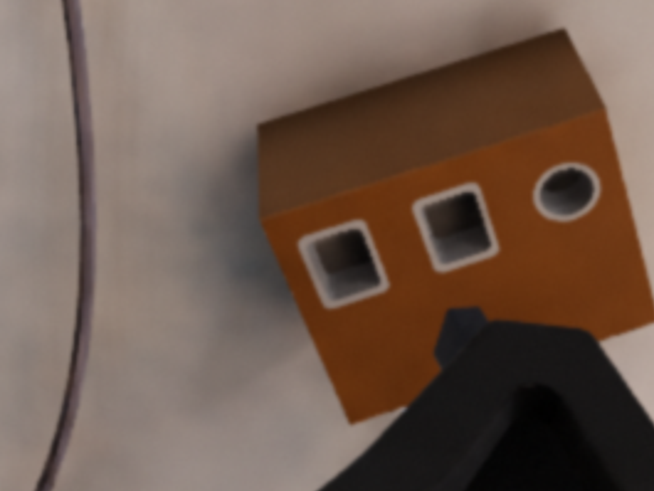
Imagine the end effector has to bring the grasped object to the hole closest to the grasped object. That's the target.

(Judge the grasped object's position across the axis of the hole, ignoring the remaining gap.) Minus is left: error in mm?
-3.5 mm
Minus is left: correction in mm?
3.5 mm
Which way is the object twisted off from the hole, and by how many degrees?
Clockwise, 31°
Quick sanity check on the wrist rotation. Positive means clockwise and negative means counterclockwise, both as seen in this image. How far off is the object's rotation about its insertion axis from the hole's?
31°
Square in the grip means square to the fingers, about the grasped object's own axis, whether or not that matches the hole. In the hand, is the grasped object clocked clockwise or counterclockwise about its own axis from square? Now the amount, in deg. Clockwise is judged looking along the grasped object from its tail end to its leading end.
12° clockwise
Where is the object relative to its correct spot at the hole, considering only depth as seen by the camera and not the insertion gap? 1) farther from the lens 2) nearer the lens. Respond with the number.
1
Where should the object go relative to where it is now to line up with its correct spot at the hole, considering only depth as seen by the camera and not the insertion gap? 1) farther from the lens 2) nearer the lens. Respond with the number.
2
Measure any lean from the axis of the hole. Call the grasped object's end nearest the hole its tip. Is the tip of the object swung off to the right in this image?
No.
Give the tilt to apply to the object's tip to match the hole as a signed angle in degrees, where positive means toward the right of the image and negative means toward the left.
+13°
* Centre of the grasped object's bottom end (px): (456, 331)
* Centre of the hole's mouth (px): (456, 228)
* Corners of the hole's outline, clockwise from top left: (418, 207), (473, 189), (492, 248), (440, 266)
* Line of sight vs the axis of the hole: 35°
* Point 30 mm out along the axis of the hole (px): (488, 355)
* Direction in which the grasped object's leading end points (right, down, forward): [-0.45, -0.48, 0.76]
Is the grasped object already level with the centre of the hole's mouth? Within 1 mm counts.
No
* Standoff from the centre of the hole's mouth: 20.2 mm
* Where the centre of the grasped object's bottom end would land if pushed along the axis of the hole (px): (438, 249)
